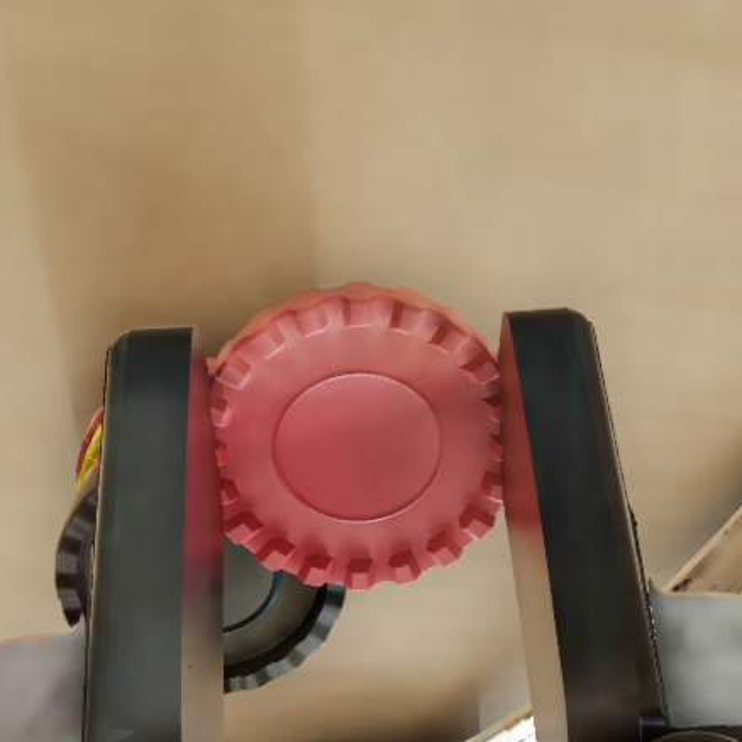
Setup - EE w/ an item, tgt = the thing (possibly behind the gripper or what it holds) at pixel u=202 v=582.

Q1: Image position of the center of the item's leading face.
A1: (358, 429)

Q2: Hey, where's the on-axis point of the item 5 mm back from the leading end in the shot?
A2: (359, 453)

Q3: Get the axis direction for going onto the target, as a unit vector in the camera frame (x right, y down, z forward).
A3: [-0.08, -0.41, 0.91]

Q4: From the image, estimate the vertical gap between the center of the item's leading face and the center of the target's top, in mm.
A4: 3

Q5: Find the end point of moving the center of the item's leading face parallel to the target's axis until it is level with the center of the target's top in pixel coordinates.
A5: (356, 415)

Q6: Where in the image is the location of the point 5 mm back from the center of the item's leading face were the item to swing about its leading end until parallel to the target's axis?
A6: (360, 453)

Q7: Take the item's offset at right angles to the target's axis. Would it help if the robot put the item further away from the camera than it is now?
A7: Yes

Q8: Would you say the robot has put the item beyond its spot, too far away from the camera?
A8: No

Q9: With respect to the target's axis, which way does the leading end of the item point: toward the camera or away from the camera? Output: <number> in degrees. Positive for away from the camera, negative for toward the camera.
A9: 0

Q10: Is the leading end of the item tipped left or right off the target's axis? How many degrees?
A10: 1° right
